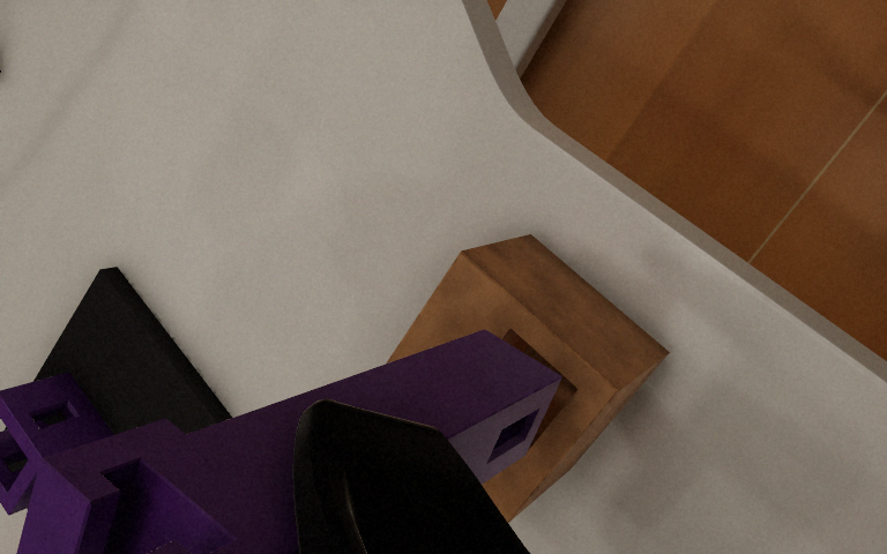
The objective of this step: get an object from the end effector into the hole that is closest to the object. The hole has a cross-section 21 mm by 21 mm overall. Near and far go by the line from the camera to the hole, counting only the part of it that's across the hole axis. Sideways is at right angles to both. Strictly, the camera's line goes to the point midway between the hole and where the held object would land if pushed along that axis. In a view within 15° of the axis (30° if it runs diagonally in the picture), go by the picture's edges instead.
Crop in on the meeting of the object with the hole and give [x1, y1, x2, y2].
[360, 230, 630, 500]
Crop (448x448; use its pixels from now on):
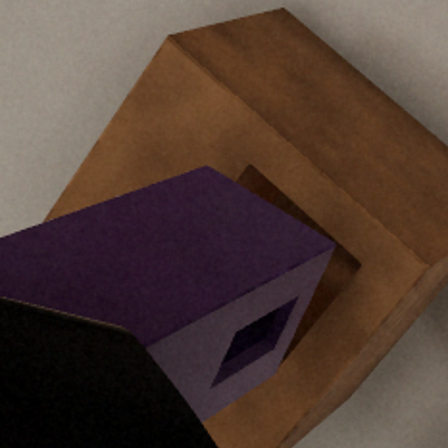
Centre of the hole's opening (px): (264, 266)
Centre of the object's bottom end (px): (246, 266)
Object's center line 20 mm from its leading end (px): (170, 304)
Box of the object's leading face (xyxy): [160, 165, 339, 367]
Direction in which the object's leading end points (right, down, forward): [0.51, -0.11, 0.85]
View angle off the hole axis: 30°
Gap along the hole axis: 16.8 mm
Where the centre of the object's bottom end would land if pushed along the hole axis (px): (299, 235)
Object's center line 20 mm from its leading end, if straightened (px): (171, 308)
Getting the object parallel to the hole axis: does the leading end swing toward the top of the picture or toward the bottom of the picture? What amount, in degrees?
Up, 2°
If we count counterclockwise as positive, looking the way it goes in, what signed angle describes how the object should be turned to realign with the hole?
-12°
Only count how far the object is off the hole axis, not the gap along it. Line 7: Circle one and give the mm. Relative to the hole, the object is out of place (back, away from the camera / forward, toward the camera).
Forward, toward the camera, 7.3 mm
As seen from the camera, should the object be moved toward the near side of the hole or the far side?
far
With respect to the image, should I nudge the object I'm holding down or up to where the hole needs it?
down
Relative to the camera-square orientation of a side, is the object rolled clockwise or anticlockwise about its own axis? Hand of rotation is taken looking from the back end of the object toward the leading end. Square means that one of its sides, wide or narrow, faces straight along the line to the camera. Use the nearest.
Anticlockwise
